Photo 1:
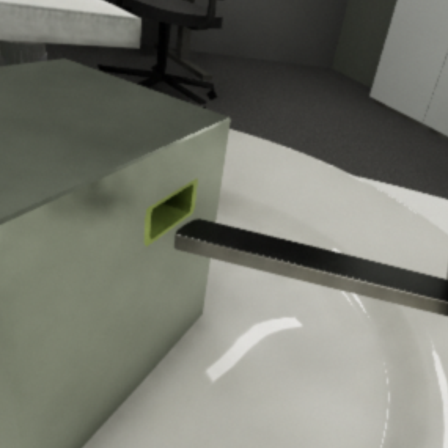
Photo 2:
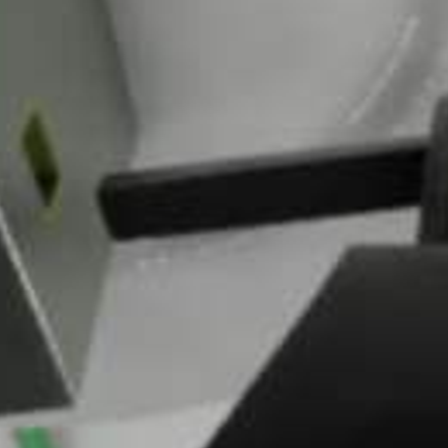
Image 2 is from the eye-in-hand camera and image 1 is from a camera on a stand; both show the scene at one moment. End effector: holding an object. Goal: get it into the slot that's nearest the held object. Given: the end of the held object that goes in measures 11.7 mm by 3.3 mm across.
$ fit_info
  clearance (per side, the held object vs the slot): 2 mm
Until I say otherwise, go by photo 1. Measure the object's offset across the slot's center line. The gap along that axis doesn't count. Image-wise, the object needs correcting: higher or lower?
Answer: Higher
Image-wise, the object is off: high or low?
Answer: Low
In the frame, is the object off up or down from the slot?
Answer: down
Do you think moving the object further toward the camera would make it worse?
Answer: Yes
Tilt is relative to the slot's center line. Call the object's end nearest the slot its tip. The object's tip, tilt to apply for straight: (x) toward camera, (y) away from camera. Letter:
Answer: y
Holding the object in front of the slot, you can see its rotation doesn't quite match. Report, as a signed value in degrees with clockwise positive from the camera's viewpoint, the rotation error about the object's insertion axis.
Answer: +10 degrees
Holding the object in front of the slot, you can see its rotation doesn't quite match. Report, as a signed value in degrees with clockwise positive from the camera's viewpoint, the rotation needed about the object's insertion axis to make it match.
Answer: -10 degrees
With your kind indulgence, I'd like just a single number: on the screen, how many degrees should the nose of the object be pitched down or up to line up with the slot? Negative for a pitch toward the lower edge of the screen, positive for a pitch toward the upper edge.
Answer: +6°
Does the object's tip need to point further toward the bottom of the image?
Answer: No
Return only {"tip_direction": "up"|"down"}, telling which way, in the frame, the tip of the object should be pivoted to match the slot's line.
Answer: {"tip_direction": "up"}
